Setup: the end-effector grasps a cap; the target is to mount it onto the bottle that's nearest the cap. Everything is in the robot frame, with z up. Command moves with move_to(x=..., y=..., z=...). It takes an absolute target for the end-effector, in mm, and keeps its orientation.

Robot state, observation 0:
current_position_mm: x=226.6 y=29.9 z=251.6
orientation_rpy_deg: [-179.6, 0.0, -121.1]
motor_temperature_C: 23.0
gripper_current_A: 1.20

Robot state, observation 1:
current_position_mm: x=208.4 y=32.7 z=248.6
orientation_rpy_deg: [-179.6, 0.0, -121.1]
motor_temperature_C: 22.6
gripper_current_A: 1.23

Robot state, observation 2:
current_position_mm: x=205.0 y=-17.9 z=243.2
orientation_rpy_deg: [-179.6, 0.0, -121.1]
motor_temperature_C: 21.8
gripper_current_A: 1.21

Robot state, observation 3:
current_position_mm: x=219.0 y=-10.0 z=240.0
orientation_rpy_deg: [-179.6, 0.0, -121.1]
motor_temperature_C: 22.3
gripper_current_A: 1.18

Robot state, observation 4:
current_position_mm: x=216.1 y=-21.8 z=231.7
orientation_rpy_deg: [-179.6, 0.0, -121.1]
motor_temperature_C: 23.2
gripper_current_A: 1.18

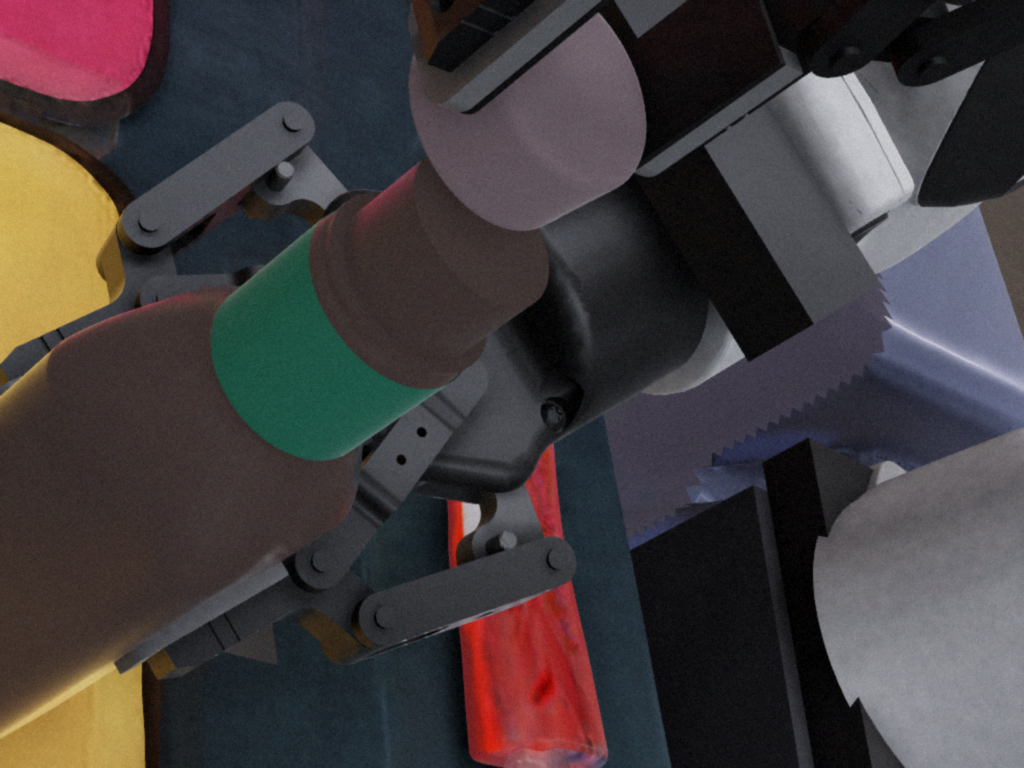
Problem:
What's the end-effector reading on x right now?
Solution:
216.1
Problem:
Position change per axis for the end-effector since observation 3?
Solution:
x=-2.9 y=-11.8 z=-8.3
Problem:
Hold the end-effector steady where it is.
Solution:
move_to(x=216.1, y=-21.8, z=231.7)
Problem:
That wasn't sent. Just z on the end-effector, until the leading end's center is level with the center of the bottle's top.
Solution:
move_to(x=216.1, y=-21.8, z=224.8)
